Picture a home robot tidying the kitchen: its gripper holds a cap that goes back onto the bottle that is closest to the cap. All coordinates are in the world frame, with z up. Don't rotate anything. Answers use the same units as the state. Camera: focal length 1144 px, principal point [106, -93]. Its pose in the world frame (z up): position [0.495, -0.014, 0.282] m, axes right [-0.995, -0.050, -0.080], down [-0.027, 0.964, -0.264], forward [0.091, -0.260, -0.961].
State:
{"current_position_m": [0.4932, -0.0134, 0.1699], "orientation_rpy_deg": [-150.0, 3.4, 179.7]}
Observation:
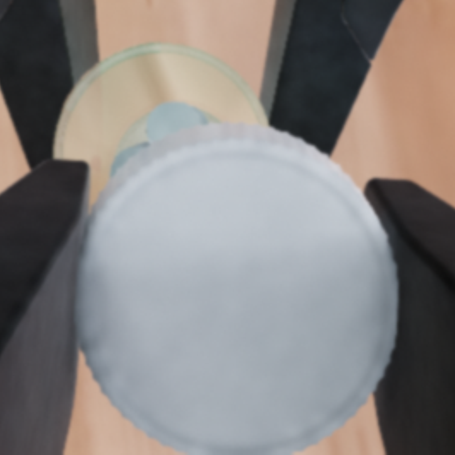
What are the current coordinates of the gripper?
[0.4932, -0.0134, 0.1699]
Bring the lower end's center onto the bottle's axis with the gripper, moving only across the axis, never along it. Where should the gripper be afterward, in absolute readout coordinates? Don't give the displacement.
[0.5000, -0.0243, 0.1699]
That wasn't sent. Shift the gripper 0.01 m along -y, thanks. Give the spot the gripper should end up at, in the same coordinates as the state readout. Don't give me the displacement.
[0.4932, -0.0234, 0.1699]
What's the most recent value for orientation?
[-150.0, 3.4, 179.7]
